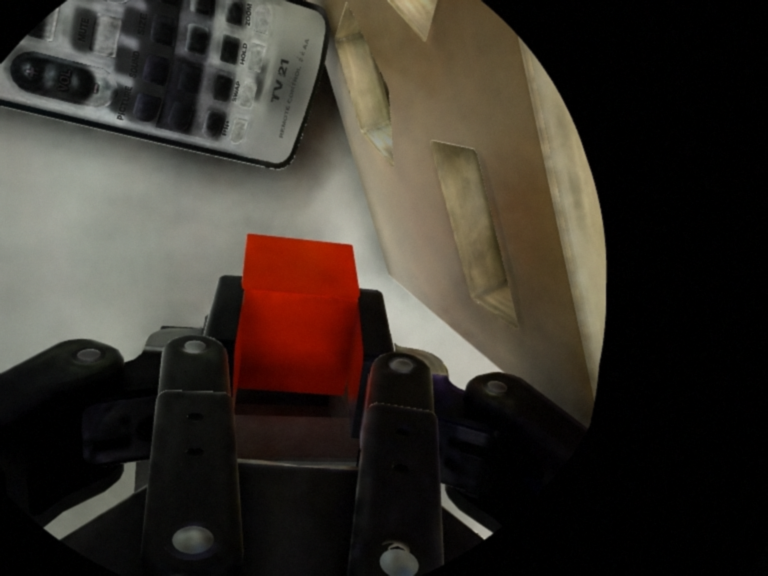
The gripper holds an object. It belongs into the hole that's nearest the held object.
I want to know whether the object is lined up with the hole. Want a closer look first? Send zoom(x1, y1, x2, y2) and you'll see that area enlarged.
zoom(110, 190, 400, 480)
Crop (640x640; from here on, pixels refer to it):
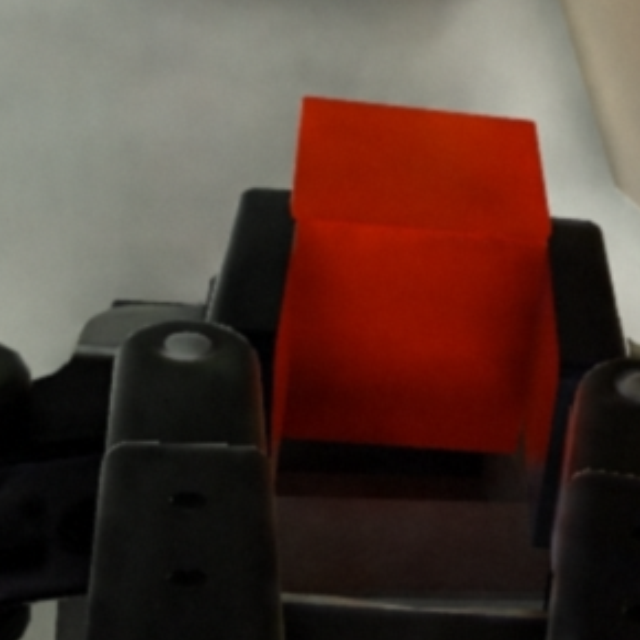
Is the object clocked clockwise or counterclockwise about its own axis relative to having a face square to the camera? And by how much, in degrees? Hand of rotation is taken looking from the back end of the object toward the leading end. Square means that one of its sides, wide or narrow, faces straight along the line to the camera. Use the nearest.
counterclockwise, 5°
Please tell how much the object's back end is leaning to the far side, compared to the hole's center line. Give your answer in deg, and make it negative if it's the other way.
-17
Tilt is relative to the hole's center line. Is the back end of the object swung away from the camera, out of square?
No
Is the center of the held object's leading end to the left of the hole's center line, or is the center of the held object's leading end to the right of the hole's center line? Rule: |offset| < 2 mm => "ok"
ok
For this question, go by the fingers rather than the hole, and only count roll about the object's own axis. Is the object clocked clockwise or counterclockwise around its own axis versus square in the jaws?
counterclockwise
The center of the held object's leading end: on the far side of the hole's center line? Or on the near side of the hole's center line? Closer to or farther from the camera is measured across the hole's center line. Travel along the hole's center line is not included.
far side
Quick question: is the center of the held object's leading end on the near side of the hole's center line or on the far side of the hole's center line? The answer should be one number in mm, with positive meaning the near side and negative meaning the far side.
-3
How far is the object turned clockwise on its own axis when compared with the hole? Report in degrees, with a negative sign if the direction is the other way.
+4
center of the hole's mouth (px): [387, 447]
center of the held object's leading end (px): [394, 372]
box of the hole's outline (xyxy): [258, 397, 531, 503]
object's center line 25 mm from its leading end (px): [418, 200]
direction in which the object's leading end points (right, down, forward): [-0.18, 0.85, 0.49]
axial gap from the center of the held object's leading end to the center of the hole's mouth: 9 mm
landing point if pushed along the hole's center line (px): [387, 439]
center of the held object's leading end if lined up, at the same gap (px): [395, 380]
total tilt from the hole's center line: 17°
